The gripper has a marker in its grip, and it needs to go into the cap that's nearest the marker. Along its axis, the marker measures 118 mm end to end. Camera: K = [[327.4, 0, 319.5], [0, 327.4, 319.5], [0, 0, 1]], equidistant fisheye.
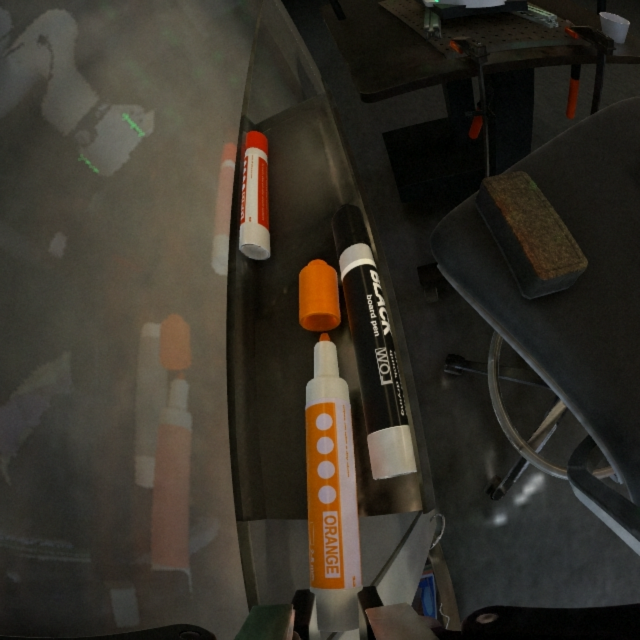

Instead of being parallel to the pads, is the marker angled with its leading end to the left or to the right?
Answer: right
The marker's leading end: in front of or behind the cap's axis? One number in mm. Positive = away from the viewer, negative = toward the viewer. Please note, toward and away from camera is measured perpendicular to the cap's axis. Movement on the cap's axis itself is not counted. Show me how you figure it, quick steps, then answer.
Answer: Leading end at (324, 334), cap at (319, 322)
Gap along the axis ≈ 3.2 mm
Pushed straight in, it lands at (324, 327)
Its miss has a component of 5.1 px away from the viewer
Scale that way ≈ 1.04 px/mm
Offset = 5.1 / 1.04 = 4.9 mm
=> +4.9
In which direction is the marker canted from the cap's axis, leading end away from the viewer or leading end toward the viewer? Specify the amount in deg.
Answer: 10 degrees away
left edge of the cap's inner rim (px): (303, 322)
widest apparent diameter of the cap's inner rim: 32 px
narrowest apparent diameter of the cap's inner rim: 15 px
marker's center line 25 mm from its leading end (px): (326, 384)
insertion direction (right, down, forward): [-0.02, -0.88, 0.47]
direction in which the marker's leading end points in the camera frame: [-0.02, -0.78, 0.62]
